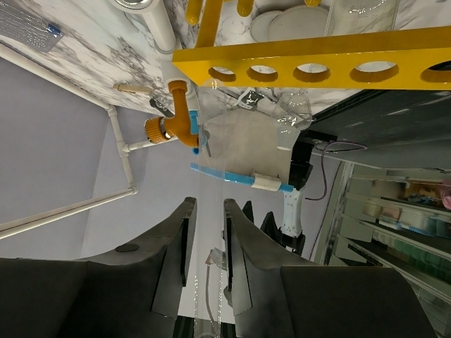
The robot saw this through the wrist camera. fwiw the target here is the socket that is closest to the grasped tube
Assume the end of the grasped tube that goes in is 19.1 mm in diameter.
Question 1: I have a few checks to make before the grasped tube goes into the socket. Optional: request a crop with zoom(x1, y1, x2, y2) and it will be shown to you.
zoom(130, 20, 280, 170)
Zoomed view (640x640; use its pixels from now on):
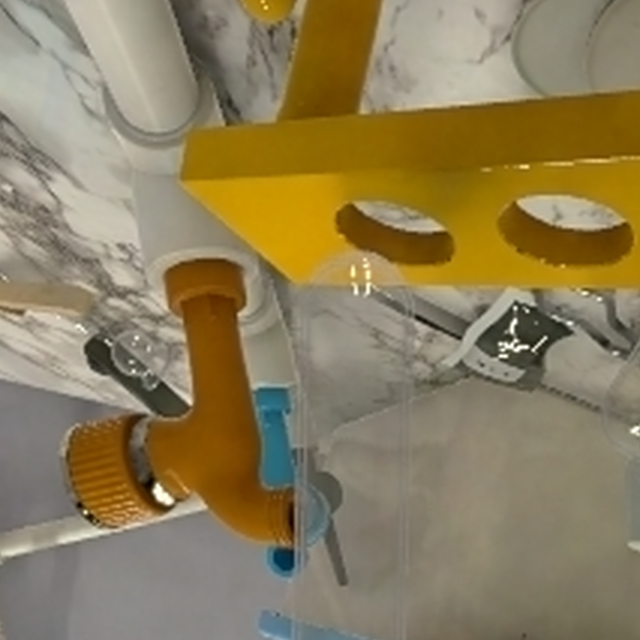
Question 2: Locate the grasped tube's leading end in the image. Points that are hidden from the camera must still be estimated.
[359, 255]
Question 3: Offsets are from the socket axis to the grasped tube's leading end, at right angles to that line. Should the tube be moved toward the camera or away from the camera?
away from the camera
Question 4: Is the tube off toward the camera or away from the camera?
toward the camera
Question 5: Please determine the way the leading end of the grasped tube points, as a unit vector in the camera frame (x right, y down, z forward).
[0.03, -1.00, -0.03]
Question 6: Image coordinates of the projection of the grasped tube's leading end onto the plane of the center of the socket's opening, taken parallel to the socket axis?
[368, 211]
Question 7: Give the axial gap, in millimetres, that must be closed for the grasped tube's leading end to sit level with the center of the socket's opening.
7.7 mm
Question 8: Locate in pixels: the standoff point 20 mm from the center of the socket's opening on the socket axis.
[371, 345]
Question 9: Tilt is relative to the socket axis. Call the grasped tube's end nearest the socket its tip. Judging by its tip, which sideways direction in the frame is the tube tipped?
Left
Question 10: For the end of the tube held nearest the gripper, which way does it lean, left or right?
right
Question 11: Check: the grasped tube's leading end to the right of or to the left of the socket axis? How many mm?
5.4 mm left
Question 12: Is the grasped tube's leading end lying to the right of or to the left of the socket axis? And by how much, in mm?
5.4 mm left
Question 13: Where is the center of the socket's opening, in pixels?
[394, 236]
